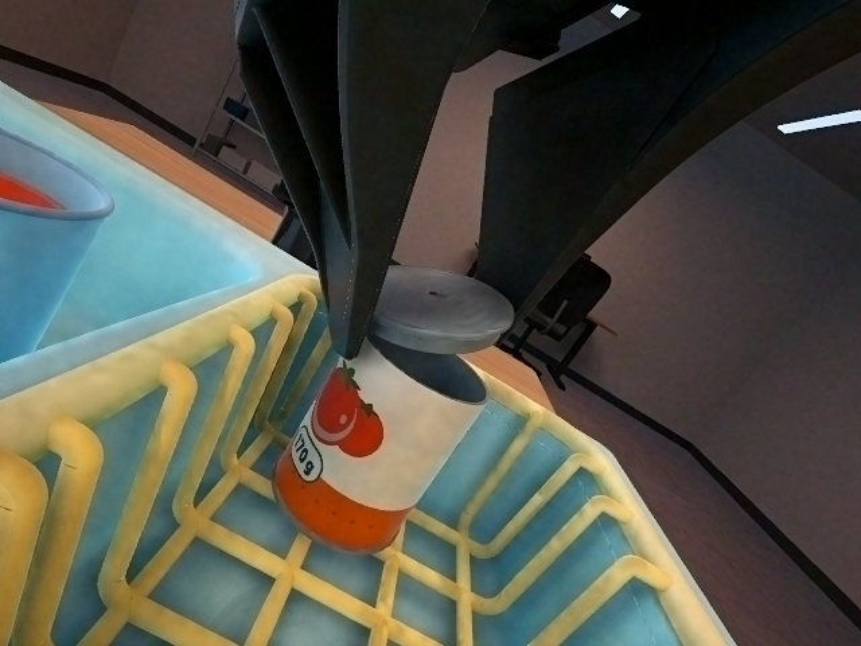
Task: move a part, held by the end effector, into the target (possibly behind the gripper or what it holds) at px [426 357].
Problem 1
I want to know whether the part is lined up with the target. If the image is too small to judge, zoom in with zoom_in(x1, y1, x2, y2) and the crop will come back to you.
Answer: zoom_in(260, 170, 590, 500)
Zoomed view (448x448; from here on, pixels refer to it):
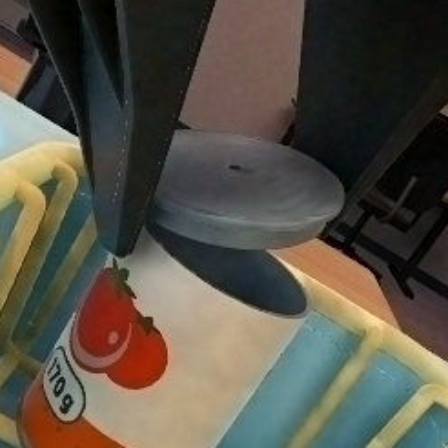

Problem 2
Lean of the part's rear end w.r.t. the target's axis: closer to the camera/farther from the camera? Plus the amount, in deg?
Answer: closer, 14°

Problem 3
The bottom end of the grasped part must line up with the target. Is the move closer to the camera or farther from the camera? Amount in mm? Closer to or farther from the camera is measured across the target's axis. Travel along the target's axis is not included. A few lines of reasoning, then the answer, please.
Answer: Lower end at (229, 200), target at (225, 254)
Gap along the axis ≈ 11.7 mm
Pushed straight in, it lands at (200, 245)
Its miss has a component of 5.7 px closer to the camera
Scale that way ≈ 1.37 px/mm
Offset = 5.7 / 1.37 = 4.2 mm
So: farther, 4.2 mm
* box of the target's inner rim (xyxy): [141, 200, 305, 316]
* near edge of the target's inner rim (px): (210, 283)
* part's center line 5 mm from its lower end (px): (232, 178)
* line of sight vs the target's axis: 73°
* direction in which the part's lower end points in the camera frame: [-0.17, 0.89, 0.43]
